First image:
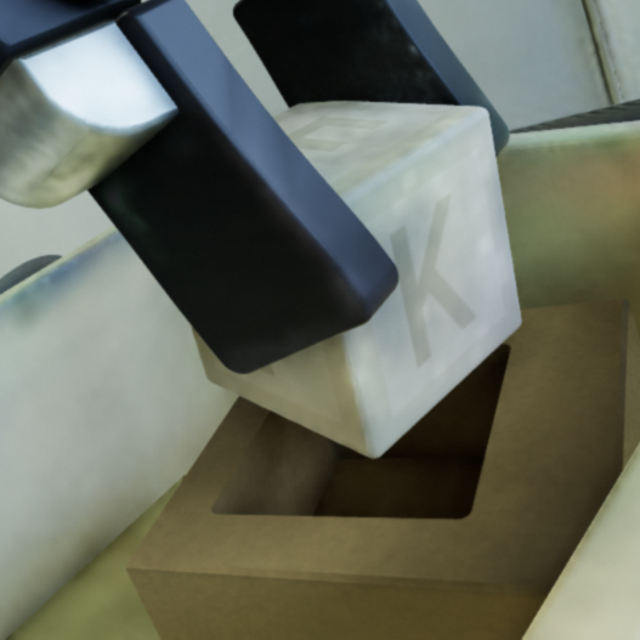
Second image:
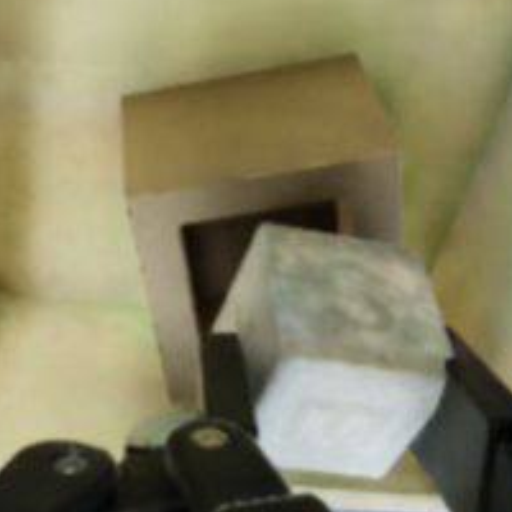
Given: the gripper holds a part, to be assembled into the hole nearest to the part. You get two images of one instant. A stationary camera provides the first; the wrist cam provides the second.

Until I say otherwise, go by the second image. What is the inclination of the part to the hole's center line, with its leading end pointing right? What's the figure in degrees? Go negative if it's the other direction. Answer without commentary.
2
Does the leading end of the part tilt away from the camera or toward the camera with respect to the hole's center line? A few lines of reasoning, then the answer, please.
Leading end at x=309, y=291
30 mm back along its center line: x=337, y=423
If it were straight, that would be at x=341, y=406
The difference has a component of 17.0 px away from the camera
At about 4.2 px/mm, that's 17.0 / 4.2 = 4.0 mm
Its back end leans asin(4.0 / 30) = 8° that way, so its leading end points toward the camera
Answer: toward
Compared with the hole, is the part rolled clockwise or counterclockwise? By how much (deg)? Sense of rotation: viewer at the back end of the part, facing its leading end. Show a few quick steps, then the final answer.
Across its leading end, its midline runs from x=232, y=279 to x=384, y=302
Matched to the hole, that would run from x=229, y=302 to x=391, y=279
So it's rolled about 24° clockwise
Answer: clockwise, 24 degrees
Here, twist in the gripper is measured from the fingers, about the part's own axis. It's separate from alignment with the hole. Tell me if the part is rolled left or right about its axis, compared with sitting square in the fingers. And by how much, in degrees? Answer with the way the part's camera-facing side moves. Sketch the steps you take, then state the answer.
Across its leading end, its midline runs from x=232, y=279 to x=384, y=302
Square in the fingers, that would run from x=228, y=293 to x=390, y=289
So it's rolled about 14° right
Answer: right, 14 degrees
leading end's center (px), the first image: x=360, y=355
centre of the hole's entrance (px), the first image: x=366, y=424
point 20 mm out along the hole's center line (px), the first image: x=313, y=286
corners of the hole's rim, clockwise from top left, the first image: x=299, y=362, x=512, y=343, x=469, y=519, x=207, y=514
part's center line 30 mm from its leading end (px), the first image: x=310, y=143
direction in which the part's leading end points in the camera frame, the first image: [0.25, 0.91, 0.32]
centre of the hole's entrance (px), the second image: x=271, y=279
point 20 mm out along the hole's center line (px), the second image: x=287, y=349
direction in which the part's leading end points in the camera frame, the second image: [-0.03, -0.75, 0.66]
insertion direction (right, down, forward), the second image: [-0.03, -0.65, 0.76]
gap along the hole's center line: 6.1 mm
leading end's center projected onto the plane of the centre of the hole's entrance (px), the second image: x=304, y=271
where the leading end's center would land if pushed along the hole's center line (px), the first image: x=375, y=394
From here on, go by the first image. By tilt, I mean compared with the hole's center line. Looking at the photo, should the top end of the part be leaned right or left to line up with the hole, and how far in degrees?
Left, 6°
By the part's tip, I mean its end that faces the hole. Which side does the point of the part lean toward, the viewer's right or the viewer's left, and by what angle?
The viewer's left, 6°
